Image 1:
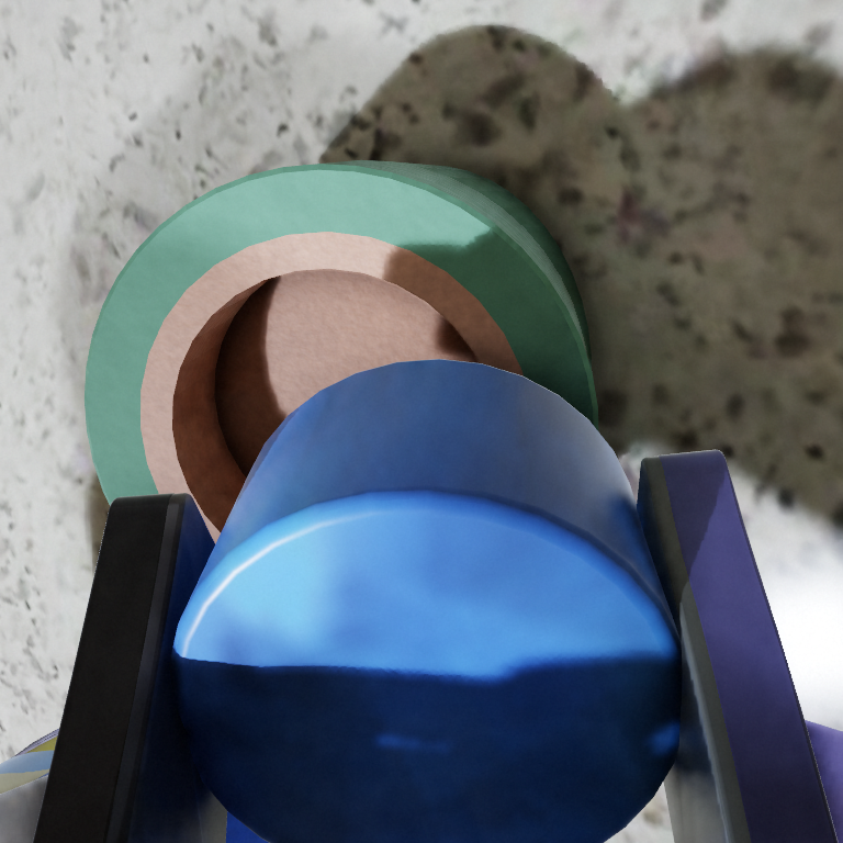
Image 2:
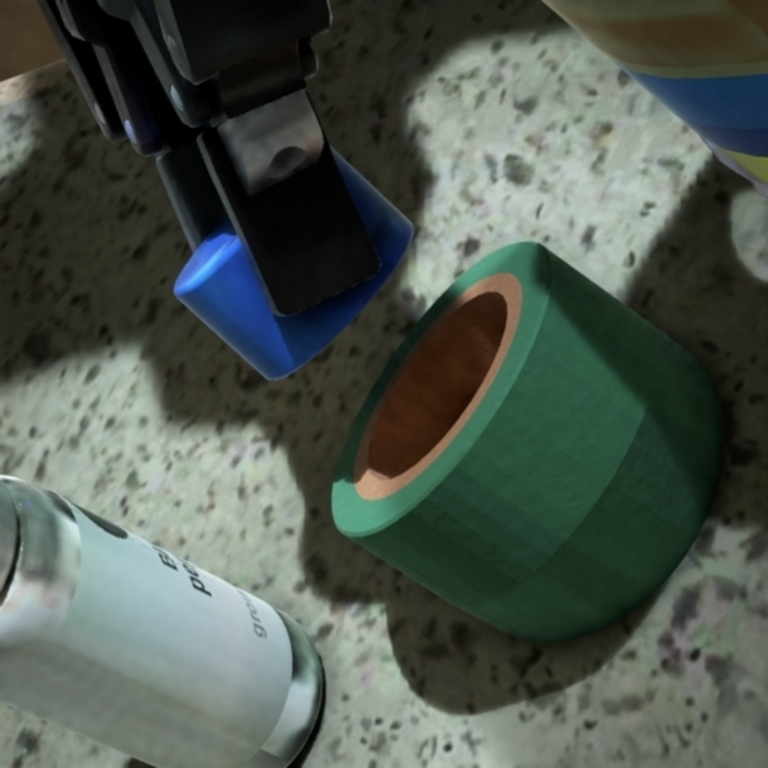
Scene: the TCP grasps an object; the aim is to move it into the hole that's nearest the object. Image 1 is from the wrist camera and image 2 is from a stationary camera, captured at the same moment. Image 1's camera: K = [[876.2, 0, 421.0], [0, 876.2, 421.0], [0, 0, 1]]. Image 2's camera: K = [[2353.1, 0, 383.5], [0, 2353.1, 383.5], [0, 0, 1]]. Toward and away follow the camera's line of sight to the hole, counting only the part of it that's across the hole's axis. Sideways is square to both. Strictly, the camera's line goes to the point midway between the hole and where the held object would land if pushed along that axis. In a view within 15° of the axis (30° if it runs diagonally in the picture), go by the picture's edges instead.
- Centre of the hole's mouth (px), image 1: (332, 437)
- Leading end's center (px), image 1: (437, 537)
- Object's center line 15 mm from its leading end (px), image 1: (432, 628)
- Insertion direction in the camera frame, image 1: [0.12, -0.30, 0.95]
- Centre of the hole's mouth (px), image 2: (436, 385)
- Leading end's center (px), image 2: (342, 304)
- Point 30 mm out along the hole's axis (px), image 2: (312, 300)
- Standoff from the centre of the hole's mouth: 20.0 mm
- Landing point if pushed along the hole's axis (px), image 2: (422, 358)
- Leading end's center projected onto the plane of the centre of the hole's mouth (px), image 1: (453, 471)
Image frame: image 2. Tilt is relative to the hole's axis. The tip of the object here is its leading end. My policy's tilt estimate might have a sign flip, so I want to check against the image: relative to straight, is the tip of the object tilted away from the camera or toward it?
The tip is tilted toward the camera.
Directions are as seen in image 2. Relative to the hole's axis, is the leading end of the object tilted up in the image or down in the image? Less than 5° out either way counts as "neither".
Down
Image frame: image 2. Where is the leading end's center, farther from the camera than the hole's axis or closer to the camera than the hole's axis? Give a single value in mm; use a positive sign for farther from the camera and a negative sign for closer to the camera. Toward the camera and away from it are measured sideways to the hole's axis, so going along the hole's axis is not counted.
+16.0
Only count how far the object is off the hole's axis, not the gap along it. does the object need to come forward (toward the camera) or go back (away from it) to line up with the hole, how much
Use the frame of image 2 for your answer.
forward, 16.0 mm
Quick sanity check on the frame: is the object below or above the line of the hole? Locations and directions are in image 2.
Above
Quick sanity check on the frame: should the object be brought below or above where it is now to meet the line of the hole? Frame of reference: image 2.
Below
